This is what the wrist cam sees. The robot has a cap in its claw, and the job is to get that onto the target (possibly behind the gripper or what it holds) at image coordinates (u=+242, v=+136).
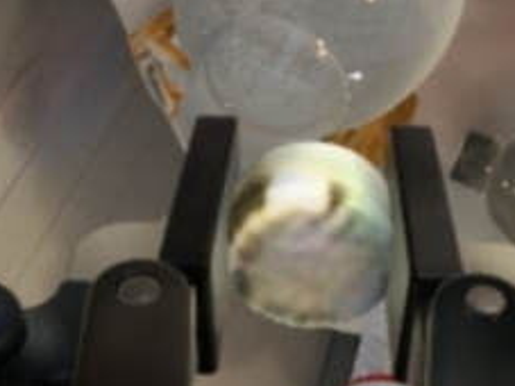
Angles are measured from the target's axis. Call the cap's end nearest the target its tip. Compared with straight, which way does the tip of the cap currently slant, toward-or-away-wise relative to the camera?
Away from the camera

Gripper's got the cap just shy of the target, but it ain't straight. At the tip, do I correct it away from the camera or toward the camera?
Toward

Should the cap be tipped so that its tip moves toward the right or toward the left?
Its tip should move toward the right.

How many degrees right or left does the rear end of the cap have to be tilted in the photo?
7° left.

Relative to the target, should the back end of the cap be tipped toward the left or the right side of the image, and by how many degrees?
Toward the left side, 7 degrees

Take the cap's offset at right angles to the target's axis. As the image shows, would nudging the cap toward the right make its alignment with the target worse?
Yes

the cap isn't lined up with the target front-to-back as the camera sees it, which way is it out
back, away from the camera
